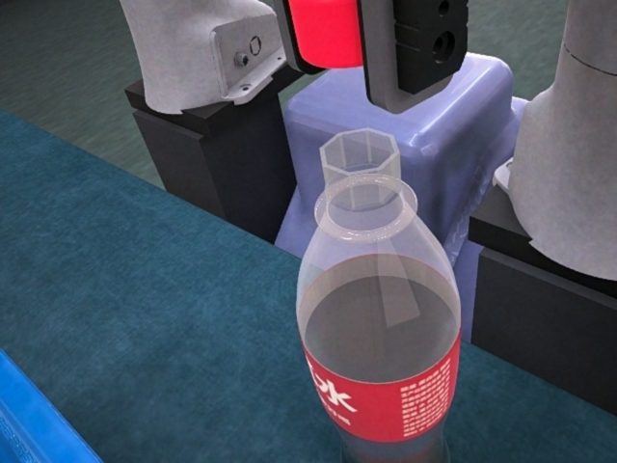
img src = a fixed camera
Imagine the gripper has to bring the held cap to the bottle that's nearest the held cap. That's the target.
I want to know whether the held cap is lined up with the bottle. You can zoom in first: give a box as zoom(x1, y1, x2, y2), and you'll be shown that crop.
zoom(240, 0, 510, 270)
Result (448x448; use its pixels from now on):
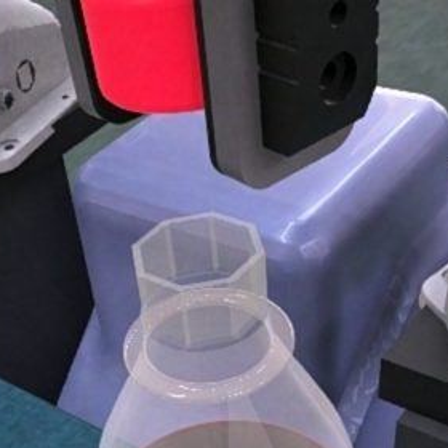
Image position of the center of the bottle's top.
[196, 249]
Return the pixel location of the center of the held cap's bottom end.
[195, 75]
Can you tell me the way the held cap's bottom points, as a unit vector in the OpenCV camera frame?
[0.19, 0.75, 0.63]
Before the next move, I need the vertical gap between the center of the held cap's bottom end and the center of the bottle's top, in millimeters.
31 mm
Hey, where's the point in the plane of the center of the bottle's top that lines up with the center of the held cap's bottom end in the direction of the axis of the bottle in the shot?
[212, 247]
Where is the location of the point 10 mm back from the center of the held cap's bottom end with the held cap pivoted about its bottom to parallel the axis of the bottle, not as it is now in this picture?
[189, 7]
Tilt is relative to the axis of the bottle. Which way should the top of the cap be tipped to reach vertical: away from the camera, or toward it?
toward
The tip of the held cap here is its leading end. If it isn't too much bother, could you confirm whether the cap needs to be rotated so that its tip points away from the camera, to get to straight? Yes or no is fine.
Yes
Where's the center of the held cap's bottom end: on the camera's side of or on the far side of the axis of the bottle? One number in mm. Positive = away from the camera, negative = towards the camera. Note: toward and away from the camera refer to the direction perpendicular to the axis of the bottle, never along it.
0
